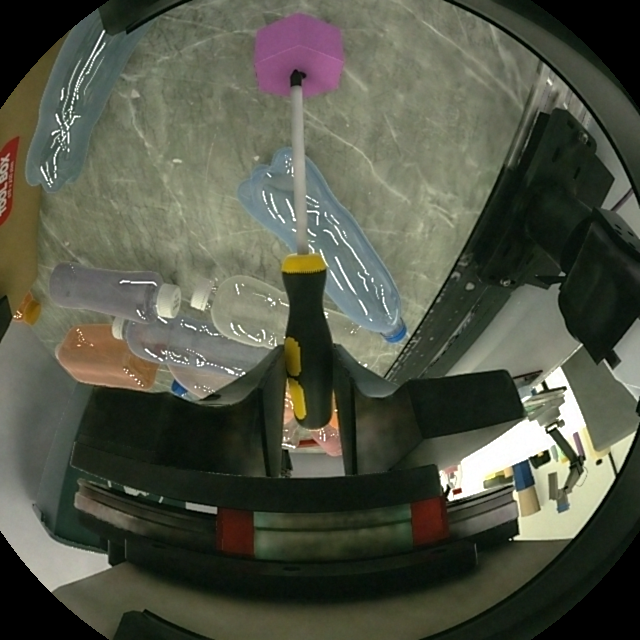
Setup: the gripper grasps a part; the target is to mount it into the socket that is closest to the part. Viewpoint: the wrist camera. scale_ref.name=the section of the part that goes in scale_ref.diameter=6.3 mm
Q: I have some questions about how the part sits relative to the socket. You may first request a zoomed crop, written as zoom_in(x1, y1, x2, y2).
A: zoom_in(240, 30, 340, 130)
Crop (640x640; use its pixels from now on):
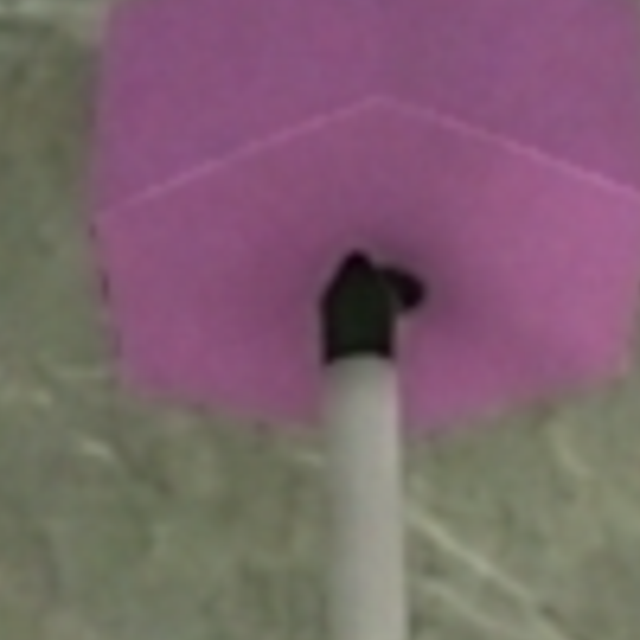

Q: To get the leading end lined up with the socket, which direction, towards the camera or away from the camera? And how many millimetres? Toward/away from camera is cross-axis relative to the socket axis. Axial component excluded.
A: 6 mm away

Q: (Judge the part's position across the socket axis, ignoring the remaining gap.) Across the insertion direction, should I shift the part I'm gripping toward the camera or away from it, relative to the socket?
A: I should shift it away from the camera.

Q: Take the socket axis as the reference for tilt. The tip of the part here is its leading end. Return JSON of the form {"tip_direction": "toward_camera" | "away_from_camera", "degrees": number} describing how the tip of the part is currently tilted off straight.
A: {"tip_direction": "toward_camera", "degrees": 8}

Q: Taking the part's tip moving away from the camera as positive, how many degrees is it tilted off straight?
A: -8°
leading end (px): [355, 256]
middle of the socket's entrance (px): [376, 294]
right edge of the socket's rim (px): [422, 293]
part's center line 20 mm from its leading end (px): [361, 457]
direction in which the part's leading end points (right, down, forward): [-0.04, -0.93, -0.37]
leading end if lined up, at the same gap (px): [376, 299]
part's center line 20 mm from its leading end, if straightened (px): [358, 439]
